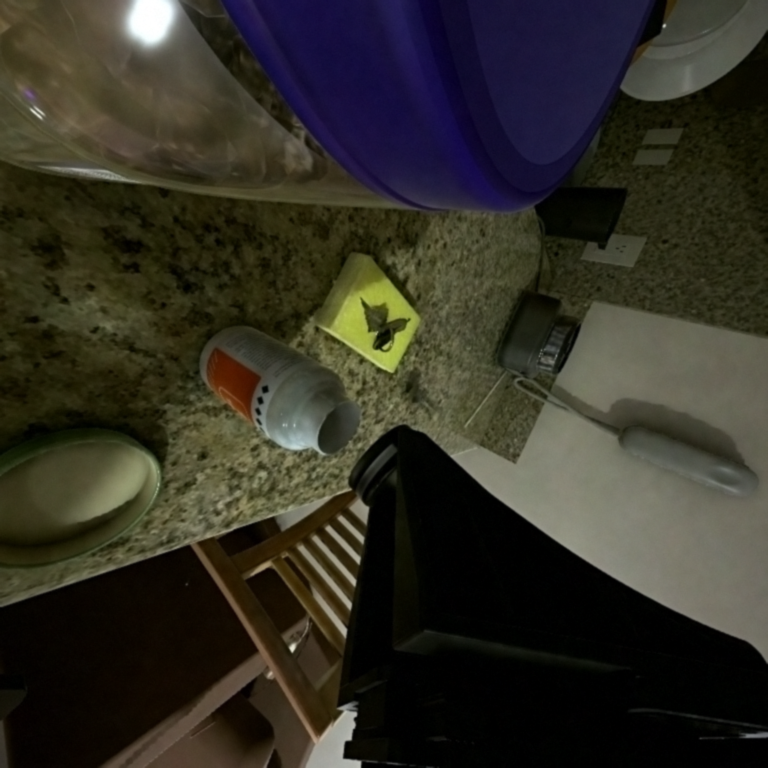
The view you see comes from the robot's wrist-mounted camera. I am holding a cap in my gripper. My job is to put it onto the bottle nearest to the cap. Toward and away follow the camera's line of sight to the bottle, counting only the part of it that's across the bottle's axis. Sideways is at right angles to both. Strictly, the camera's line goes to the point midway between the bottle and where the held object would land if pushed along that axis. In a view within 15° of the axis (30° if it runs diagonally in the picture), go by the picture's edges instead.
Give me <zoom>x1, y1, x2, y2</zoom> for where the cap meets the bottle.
<zoom>290, 380, 430, 520</zoom>
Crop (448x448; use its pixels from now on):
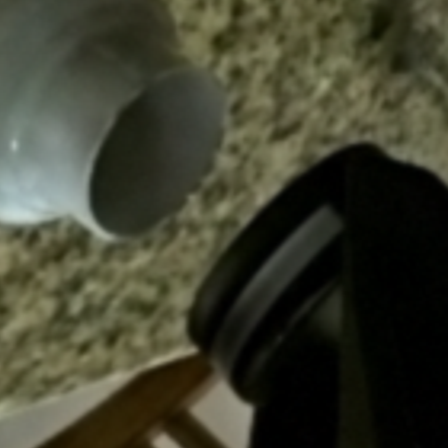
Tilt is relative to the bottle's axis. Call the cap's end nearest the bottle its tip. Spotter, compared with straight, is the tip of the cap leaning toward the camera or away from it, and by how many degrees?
Toward the camera, 10°
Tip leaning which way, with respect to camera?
Toward the camera.
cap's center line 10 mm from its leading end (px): [332, 287]
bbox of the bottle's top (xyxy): [81, 64, 228, 242]
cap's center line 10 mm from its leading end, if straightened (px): [337, 275]
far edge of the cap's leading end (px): [317, 256]
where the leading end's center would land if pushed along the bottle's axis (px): [174, 167]
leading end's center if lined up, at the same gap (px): [274, 229]
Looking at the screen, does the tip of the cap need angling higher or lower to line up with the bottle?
Lower
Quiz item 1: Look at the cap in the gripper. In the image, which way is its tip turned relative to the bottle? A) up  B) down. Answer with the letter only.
A
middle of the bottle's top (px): [160, 154]
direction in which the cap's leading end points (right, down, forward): [-0.69, -0.60, 0.41]
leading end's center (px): [286, 241]
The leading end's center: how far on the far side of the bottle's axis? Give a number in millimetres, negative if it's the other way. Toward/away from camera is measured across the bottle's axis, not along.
5.5
